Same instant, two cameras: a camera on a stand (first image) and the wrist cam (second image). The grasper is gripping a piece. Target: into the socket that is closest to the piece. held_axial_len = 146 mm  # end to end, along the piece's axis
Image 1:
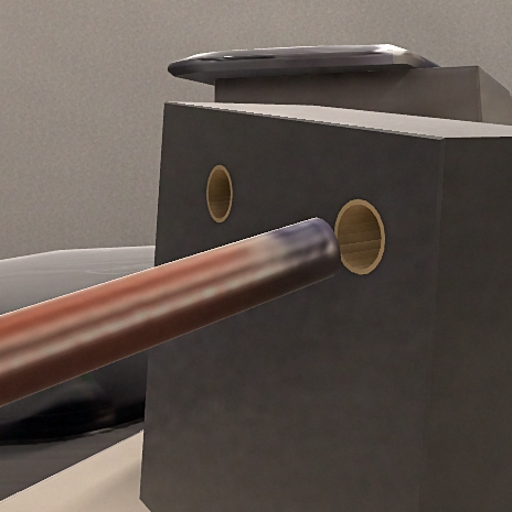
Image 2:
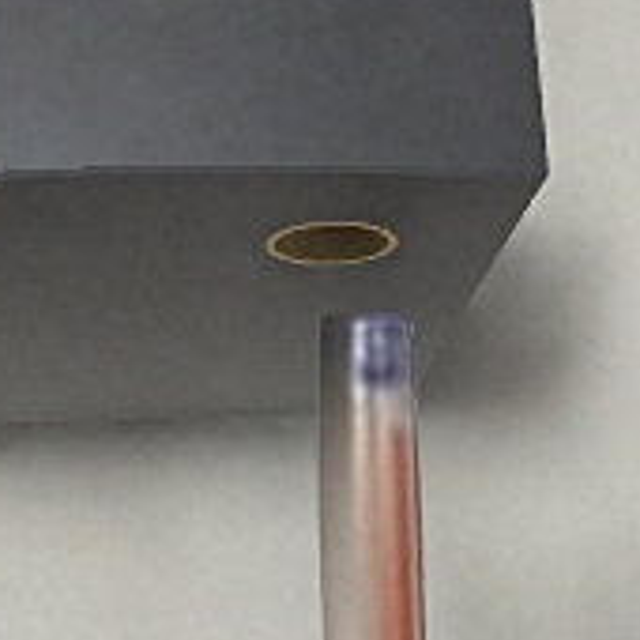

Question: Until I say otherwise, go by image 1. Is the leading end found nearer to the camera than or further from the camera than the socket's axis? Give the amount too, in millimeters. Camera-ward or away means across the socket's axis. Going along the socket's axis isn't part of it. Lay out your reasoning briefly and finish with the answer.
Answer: Image 1: leading end at [322, 246], socket at [358, 236]
Image 2: leading end at [366, 317], socket at [331, 244]
Let g be the gap along the axis, d the offset away from image 1's camera, and s the offset downward in image 1
s ≈ 0.8 mm
In image 1 it looks 4.9 mm out along the axis: 0.84 g + 0.55 d = 4.9
In image 2 it looks 3.3 mm across the axis (right is positive): -0.99 d + 0.16 s = 3.3
Solving: g = 7.9 mm, d = -3.2 mm
=> Nearer, 3.2 mm
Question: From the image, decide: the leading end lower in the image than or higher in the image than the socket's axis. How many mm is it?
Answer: Lower, 0.8 mm
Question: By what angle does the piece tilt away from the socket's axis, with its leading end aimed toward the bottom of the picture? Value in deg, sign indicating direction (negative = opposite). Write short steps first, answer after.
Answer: Leading end at [322, 246]
30 mm back along its center line: [72, 335]
If it were straight, that would be at [68, 284]
The difference has a component of 51.6 px toward the bottom of the picture
At about 9.58 px/mm, that's 51.6 / 9.58 = 5.4 mm
Its back end leans asin(5.4 / 30) = 10° that way, so its leading end points toward the top of the picture
=> -10
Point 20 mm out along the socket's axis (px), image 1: [225, 255]
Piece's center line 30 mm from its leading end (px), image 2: [375, 617]
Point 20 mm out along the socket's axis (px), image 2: [336, 435]
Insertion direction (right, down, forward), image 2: [-0.04, -1.00, 0.09]
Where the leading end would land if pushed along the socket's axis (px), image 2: [363, 244]
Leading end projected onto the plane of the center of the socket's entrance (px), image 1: [371, 239]
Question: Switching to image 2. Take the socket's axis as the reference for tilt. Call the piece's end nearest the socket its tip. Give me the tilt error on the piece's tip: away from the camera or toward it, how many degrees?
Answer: Toward the camera, 10°
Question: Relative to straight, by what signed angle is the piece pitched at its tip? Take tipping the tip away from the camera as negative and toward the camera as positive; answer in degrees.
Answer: +10°
